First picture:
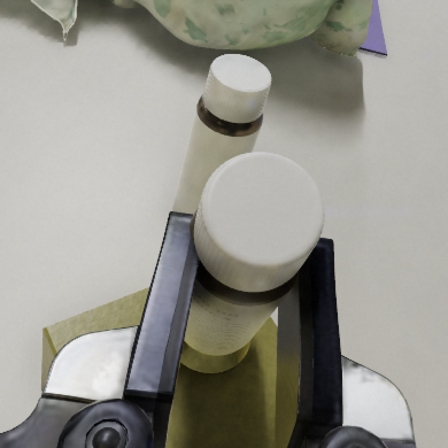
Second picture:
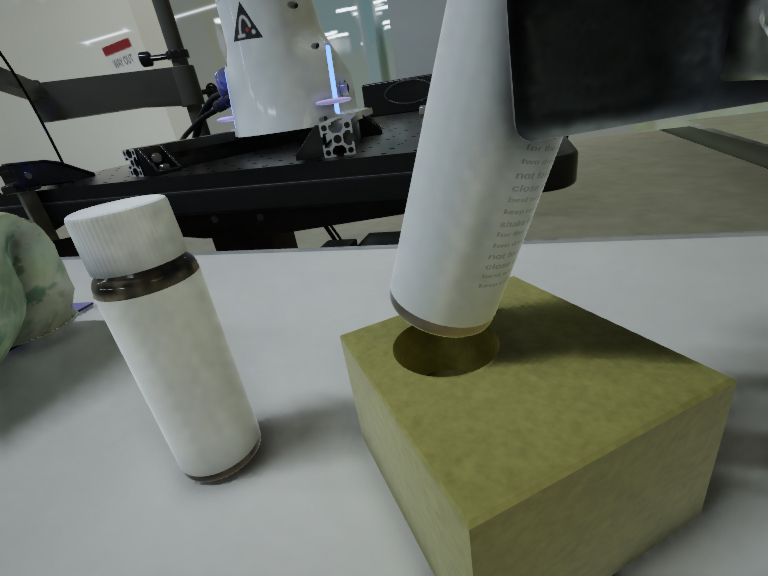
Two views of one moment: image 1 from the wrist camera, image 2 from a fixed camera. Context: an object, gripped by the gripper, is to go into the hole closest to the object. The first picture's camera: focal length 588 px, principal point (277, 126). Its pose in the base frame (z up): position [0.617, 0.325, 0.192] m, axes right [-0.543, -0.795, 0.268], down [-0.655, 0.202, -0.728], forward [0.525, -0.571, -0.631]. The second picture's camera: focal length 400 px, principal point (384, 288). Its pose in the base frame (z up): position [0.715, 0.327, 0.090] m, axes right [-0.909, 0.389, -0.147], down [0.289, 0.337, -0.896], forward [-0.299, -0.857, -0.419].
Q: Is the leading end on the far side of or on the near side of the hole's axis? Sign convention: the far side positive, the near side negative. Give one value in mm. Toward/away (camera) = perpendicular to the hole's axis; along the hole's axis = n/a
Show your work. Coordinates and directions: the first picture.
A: The first picture: leading end at (216, 311), hole at (209, 330)
The second picture: leading end at (439, 307), hole at (444, 343)
Let g be the gap along the axis, d the offset away from the first picture's camera, and s the offset to the right in the first picture
s ≈ 0.2 mm
In the first picture it looks 5.3 mm out along the axis: 0.51 g + 0.86 d = 5.3
In the second picture it looks 8.2 mm out along the axis: 0.83 g + 0.2 d + 0.52 s = 8.2
Solving: g = 9.6 mm, d = 0.4 mm
Answer: +0.4
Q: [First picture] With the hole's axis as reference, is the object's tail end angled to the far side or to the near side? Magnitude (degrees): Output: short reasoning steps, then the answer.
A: If it were straight, the object would be seen about 33° from end-on
It's seen about 14° from end-on
Its tail end leans 33 - 14 = 19° to the near side, so its leading end points to the far side
Answer: 19° to the near side
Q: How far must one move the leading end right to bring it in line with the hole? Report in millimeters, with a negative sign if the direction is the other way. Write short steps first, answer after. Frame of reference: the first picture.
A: Leading end at (216, 311), hole at (209, 330)
Gap along the axis ≈ 9.6 mm
Pushed straight in, it lands at (210, 329)
Its miss has a component of 0.6 px right
Scale that way ≈ 3.48 px/mm
Offset = 0.6 / 3.48 = 0.2 mm
Answer: -0.2
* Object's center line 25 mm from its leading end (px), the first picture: (227, 288)
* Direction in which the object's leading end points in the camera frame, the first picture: [-0.19, 0.49, 0.85]
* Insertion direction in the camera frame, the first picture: [-0.27, 0.73, 0.63]
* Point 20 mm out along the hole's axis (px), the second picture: (437, 265)
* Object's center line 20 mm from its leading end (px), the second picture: (462, 227)
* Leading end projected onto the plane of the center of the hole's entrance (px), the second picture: (442, 342)
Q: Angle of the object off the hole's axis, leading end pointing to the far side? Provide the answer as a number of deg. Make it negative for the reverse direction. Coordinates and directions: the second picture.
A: +6
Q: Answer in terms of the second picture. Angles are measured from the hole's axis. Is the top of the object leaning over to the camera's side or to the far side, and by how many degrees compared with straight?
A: To the camera's side, 6 degrees.
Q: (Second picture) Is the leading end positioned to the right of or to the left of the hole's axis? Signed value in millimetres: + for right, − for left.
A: -0.4
